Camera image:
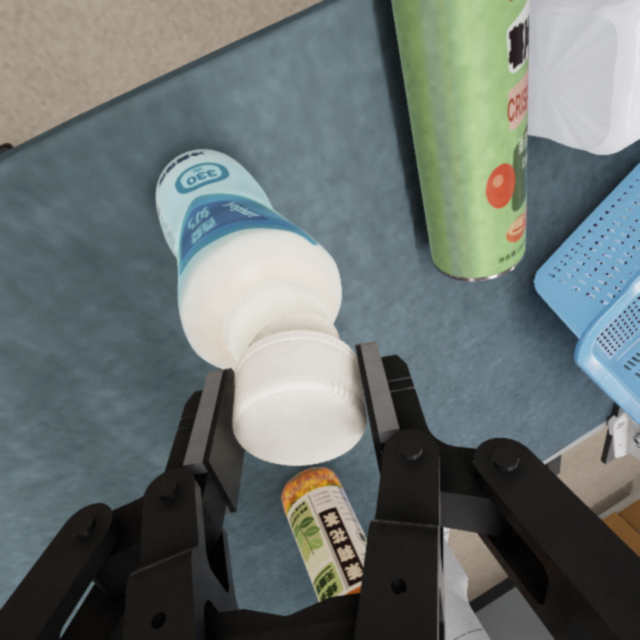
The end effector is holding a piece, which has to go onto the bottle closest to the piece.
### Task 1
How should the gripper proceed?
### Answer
Swing the piece's rear end 19.2 deg right, pivoting on its leading end. Move the piece 1.6 mm right and 0.8 mm away from the camera. Then guide it straight on.

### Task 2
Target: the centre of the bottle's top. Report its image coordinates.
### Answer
[293, 356]

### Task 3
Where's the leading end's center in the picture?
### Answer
[298, 375]

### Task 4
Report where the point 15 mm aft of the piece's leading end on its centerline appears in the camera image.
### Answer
[299, 414]

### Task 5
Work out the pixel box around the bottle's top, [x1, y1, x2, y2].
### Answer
[242, 313, 339, 395]

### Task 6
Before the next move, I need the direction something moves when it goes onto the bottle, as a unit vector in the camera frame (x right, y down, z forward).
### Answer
[-0.38, -0.54, 0.75]

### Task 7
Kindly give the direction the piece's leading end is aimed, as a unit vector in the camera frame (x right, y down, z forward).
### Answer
[-0.07, -0.66, 0.75]

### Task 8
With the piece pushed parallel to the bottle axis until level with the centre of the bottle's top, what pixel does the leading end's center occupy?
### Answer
[288, 357]

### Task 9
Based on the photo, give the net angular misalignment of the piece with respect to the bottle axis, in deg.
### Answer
19.3
